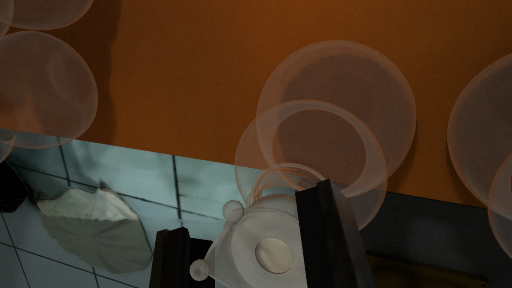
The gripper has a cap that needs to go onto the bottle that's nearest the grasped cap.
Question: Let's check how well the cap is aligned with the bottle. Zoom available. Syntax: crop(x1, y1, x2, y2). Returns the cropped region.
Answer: crop(210, 98, 400, 288)
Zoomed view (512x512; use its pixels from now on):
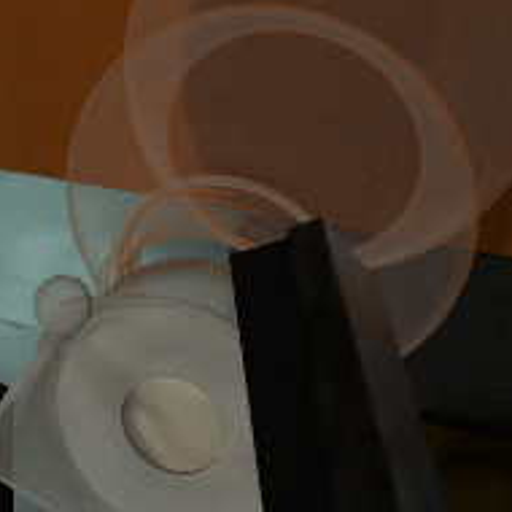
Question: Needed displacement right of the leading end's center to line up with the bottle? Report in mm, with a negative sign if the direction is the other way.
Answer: -2.9
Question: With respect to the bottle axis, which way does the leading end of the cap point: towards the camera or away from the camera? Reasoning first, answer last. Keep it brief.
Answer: If it were straight, the cap would be seen about 44° from end-on
It's seen about 30° from end-on
Its back end leans 44 - 30 = 14° towards the camera, so its leading end points away from the camera
So: away
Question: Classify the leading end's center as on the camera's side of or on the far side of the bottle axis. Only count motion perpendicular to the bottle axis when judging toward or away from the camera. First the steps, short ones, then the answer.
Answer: Leading end at (201, 378), bottle at (203, 329)
Gap along the axis ≈ 8.1 mm
Pushed straight on, it lands at (216, 345)
Its miss has a component of 9.5 px away from the camera
Scale that way ≈ 4.8 px/mm
Offset = 9.5 / 4.8 = 2.0 mm
So: far side
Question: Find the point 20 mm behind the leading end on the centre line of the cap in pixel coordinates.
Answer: (160, 443)
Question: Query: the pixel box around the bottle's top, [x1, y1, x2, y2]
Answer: [97, 229, 319, 420]
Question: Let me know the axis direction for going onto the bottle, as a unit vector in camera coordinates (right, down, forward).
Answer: [0.35, -0.44, 0.83]
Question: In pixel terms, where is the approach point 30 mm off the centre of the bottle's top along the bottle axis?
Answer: (139, 465)
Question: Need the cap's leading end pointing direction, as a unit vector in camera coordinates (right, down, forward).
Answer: [0.34, -0.20, 0.92]
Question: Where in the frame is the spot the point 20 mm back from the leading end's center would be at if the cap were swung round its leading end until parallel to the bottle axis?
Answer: (159, 474)
